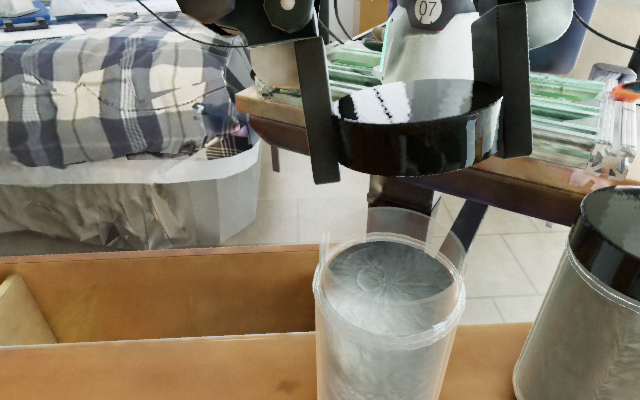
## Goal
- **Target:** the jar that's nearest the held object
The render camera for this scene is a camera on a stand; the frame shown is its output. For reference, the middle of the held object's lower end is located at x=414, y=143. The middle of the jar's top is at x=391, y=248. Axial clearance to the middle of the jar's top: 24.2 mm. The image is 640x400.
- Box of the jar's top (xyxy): [318, 206, 467, 305]
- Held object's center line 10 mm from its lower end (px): x=412, y=107
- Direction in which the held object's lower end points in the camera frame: [0.15, 0.89, 0.44]
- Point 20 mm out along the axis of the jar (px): x=398, y=187
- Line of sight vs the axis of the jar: 49 degrees
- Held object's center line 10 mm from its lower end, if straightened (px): x=418, y=108
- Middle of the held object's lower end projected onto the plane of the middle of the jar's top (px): x=404, y=214
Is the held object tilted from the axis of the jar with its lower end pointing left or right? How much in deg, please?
9 degrees right
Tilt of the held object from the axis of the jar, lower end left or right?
Right
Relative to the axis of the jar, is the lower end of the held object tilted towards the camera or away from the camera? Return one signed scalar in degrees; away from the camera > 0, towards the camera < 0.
-6
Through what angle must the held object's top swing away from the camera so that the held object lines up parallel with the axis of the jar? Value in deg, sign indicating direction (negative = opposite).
-6
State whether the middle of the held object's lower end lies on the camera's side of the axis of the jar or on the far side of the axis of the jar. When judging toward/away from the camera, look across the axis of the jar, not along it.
Far side
